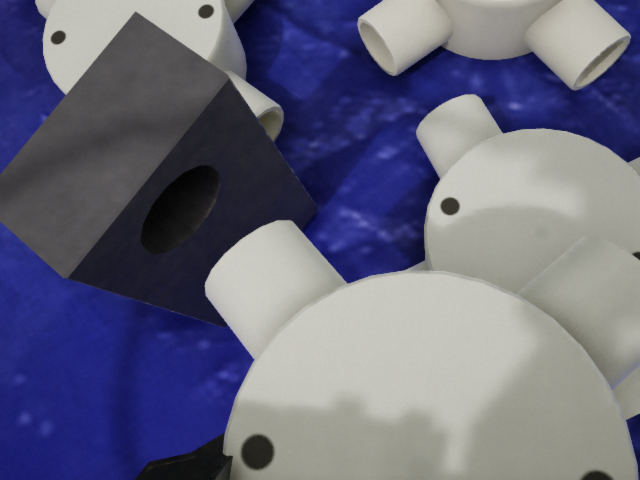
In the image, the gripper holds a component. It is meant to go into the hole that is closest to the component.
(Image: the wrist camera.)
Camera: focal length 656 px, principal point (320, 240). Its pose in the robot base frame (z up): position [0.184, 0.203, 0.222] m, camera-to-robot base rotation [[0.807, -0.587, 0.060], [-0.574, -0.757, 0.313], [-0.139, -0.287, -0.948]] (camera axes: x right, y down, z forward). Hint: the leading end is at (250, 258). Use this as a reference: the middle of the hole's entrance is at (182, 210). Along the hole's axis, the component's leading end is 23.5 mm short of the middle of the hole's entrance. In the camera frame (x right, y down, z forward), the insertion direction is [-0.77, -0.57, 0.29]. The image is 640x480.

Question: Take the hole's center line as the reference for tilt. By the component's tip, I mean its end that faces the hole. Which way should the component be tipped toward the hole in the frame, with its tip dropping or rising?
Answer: dropping

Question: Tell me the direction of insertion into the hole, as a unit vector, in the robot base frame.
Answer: [-0.27, 0.96, 0.00]

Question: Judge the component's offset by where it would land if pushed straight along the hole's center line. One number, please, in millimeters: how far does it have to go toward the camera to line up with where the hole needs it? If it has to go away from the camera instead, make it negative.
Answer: -6.8 mm

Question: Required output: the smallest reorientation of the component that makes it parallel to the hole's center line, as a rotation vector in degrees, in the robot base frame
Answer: [0, 0, 12]

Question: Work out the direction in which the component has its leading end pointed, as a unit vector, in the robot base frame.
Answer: [-0.07, 1.00, 0.00]
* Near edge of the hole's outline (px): (160, 193)
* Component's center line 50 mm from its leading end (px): (403, 445)
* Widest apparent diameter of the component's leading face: 114 px
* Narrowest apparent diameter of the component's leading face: 40 px
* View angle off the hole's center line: 62°
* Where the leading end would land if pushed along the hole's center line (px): (174, 198)
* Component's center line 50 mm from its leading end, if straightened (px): (439, 407)
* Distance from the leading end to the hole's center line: 6.9 mm
